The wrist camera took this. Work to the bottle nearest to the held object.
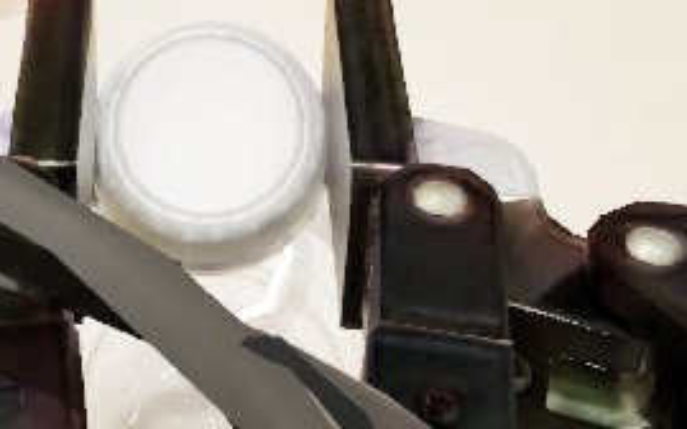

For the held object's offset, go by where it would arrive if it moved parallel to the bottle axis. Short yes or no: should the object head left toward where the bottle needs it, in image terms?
No
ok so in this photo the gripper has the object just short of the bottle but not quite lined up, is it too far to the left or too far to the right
too far to the left
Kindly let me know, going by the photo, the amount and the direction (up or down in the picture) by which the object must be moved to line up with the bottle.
Up, 4 mm
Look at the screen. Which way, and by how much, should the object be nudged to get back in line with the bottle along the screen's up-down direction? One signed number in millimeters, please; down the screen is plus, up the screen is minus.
-4 mm
